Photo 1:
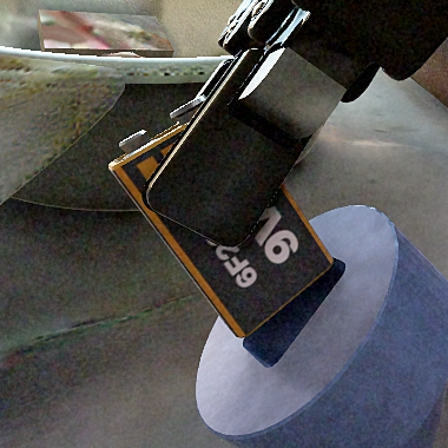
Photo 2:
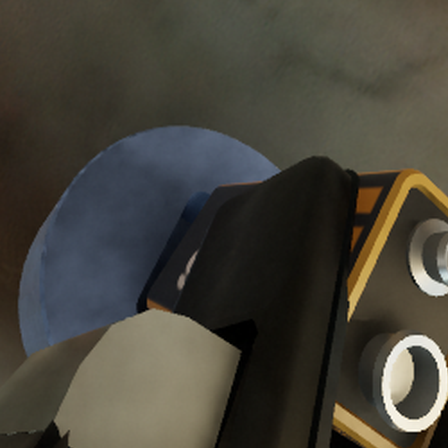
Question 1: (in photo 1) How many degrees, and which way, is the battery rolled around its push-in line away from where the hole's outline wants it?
3° clockwise.
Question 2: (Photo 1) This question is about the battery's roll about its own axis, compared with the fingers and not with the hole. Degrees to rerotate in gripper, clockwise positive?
+2°
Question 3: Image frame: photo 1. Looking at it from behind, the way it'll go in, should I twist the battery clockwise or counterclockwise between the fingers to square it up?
clockwise
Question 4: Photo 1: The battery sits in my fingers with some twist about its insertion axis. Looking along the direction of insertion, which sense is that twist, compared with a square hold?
Counterclockwise
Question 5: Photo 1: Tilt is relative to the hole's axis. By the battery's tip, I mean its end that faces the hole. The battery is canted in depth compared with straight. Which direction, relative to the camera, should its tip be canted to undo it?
Away from the camera
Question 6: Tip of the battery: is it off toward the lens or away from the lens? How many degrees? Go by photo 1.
Toward the lens, 8°
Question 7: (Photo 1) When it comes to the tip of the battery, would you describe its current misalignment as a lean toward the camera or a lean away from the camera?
Toward
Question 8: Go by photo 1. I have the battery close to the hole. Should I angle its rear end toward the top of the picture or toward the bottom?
Bottom
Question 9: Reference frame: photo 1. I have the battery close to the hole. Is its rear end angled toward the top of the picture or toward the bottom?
Top
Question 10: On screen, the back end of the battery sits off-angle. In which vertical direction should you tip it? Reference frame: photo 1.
Down
